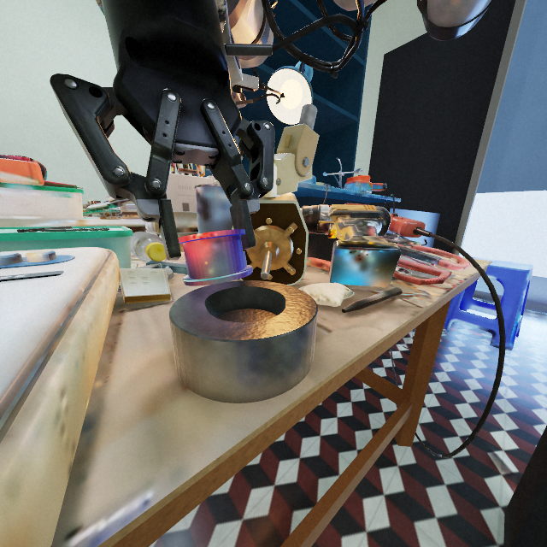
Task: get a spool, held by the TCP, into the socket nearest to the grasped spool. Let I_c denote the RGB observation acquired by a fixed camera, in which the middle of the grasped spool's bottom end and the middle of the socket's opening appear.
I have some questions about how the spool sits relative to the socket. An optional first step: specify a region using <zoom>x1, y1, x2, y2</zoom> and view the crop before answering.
<zoom>130, 170, 340, 380</zoom>
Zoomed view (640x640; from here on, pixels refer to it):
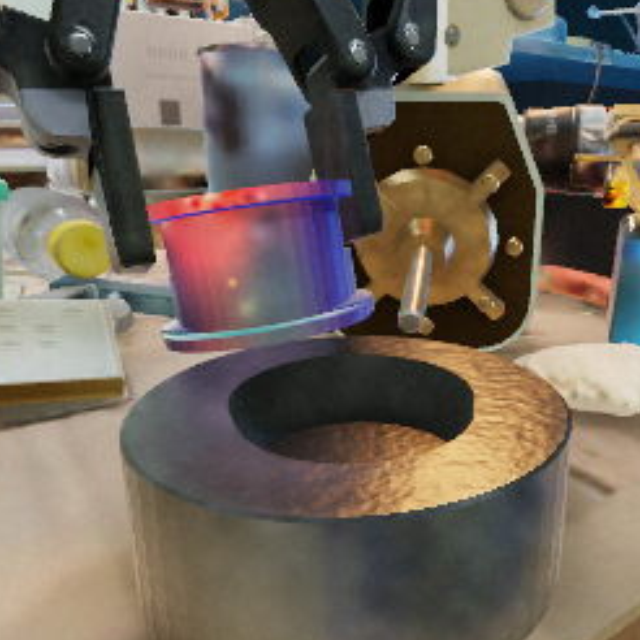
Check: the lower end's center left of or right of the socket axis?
Left
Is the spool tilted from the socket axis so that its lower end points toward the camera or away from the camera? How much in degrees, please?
8.3° toward
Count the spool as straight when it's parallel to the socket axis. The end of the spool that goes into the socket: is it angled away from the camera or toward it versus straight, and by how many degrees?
Toward the camera, 8.3°
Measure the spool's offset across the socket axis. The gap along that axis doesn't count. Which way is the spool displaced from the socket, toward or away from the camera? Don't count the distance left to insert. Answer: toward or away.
away
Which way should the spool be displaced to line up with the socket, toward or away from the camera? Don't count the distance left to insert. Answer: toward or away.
toward
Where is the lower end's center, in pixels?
(273, 327)
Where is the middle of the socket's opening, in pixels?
(355, 398)
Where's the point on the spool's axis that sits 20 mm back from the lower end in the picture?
(258, 250)
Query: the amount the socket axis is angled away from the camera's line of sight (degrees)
67.2
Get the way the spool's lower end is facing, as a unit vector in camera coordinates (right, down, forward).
[0.15, 0.98, 0.15]
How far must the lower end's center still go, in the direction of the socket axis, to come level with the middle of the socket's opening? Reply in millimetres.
8 mm
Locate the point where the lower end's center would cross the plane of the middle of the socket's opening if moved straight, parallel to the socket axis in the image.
(274, 357)
